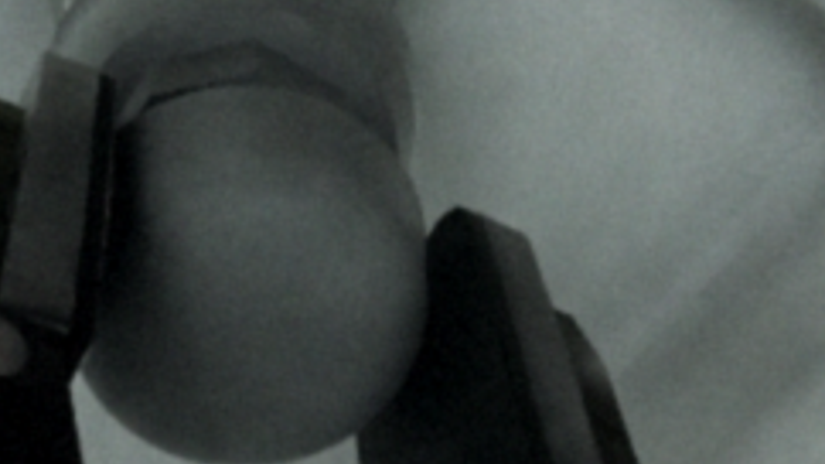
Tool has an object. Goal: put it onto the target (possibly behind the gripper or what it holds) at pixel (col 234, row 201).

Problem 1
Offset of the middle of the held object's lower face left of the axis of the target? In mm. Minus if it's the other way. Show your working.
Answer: Leading end at [241, 253], target at [234, 201]
Gap along the axis ≈ 9.5 mm
Pushed straight on, it lands at [238, 204]
Its miss has a component of 3.7 px right
Scale that way ≈ 11.2 px/mm
Offset = 3.7 / 11.2 = 0.3 mm
So: -0.3
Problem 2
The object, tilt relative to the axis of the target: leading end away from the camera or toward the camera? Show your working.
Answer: If it were straight, the object would be seen about 27° from end-on
It's seen about 31° from end-on
Its tail end leans 31 - 27 = 4° away from the camera, so its leading end points toward the camera
So: toward
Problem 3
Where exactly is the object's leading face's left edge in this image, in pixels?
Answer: [55, 265]
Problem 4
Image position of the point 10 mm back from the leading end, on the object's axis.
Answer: [247, 320]
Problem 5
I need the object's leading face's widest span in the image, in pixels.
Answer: 370 px
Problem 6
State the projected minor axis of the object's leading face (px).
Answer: 320 px
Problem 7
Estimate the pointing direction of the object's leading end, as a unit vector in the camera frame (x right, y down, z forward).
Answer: [-0.04, -0.35, 0.94]
